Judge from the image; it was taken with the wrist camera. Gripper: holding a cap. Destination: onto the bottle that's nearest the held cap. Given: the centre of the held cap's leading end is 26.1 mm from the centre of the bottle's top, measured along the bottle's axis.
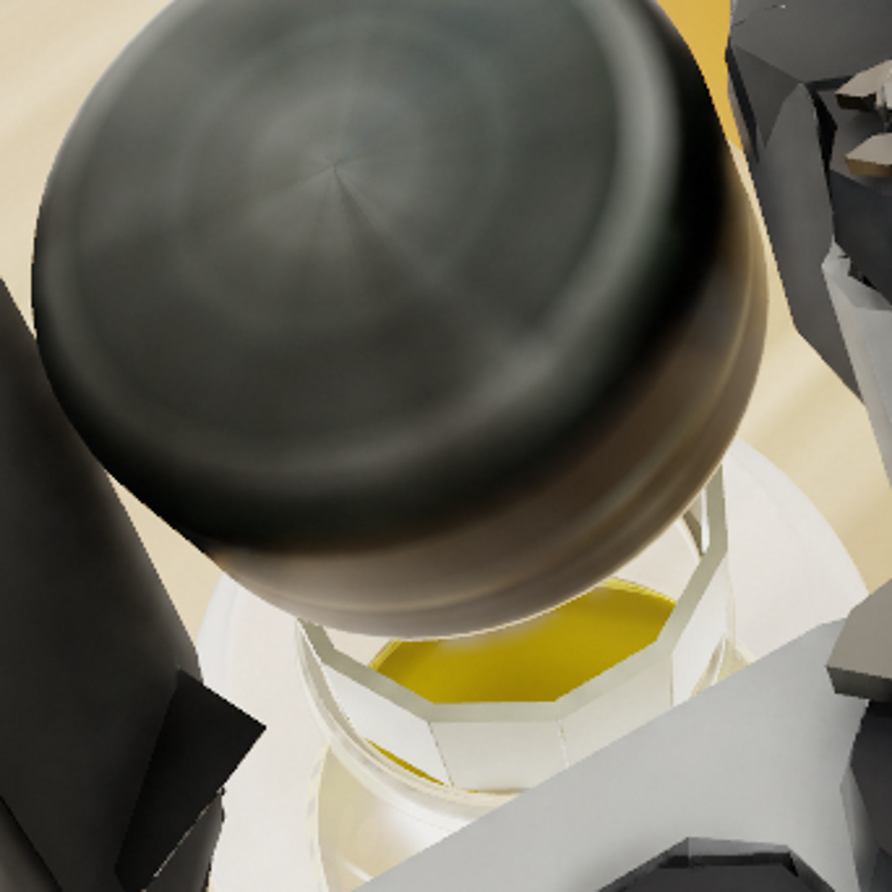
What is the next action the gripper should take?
Tilt the cap's top 12 deg to the right, pivoting on its lower end. Shift the cap 1 mm to the right. Then guide it straight on.
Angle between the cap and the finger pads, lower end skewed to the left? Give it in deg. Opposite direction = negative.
-1
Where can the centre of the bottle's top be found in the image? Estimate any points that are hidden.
[493, 497]
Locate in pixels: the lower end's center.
[444, 324]
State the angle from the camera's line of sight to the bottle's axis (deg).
26 deg
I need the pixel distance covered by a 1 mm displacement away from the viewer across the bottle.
12.0
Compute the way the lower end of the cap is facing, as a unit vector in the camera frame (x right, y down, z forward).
[0.33, 0.49, 0.81]
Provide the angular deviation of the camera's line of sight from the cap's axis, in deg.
32 deg
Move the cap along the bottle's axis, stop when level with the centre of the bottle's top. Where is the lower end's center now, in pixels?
[485, 500]
